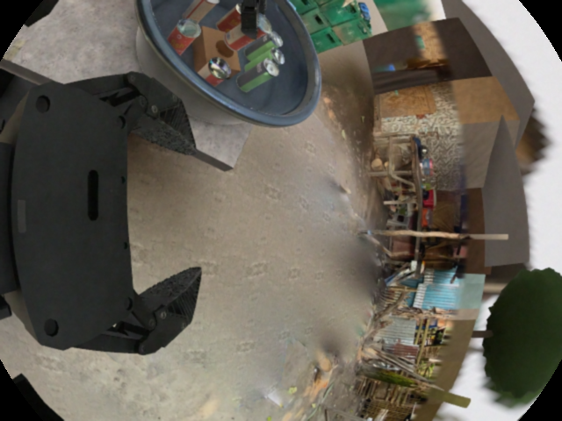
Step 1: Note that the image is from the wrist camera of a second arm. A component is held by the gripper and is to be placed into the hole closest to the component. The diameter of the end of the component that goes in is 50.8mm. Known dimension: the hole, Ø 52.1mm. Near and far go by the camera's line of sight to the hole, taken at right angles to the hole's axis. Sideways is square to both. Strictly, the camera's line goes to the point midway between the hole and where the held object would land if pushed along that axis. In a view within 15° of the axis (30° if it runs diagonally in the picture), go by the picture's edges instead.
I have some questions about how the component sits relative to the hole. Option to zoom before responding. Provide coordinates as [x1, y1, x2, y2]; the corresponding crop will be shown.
[180, 0, 280, 100]
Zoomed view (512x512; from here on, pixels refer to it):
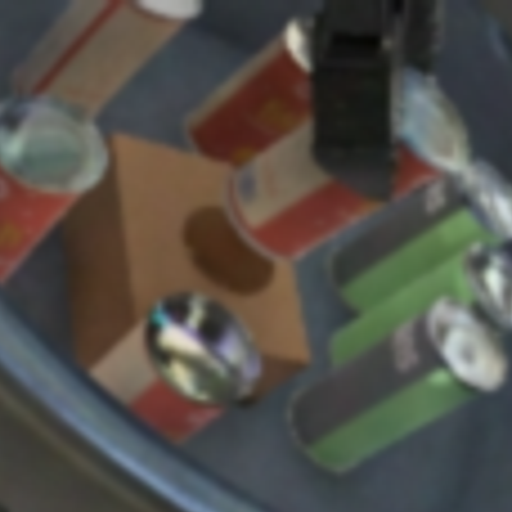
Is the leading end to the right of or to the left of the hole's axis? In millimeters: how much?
Left, 2.0 mm
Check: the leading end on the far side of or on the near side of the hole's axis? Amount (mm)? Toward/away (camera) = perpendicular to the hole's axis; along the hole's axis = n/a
Hard to tell from this view: somewhere between 22.0 mm to the near side and 7.0 mm to the near side. I'd look again from closer, or from another side.
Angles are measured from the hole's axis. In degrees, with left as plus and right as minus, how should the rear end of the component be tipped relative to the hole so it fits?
+5°
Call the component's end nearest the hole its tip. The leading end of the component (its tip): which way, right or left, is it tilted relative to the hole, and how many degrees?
Left, 5°
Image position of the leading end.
(266, 214)
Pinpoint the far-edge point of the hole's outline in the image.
(255, 228)
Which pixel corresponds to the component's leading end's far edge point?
(290, 195)
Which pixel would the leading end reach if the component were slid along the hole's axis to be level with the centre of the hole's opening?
(216, 255)
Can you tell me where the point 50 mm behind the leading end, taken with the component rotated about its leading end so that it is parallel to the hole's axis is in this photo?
(346, 152)
